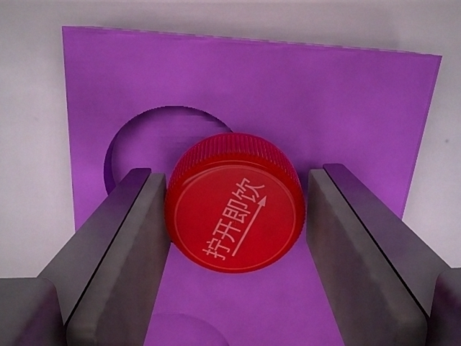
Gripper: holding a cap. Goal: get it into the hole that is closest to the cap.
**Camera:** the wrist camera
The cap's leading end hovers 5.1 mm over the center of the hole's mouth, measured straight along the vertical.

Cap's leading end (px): (233, 192)
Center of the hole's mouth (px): (177, 178)
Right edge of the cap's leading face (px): (297, 197)
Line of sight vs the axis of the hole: 22°
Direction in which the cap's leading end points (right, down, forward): [-0.01, -0.44, 0.90]
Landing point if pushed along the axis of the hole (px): (233, 183)
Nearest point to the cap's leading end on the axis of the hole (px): (175, 186)
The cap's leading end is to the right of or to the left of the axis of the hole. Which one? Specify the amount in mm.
14 mm right
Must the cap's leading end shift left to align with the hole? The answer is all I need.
Yes
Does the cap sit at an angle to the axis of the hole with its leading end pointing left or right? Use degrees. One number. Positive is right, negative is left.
0
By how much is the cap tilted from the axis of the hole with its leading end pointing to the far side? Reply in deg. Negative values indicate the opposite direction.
-6
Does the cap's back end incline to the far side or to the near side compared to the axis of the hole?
Far side
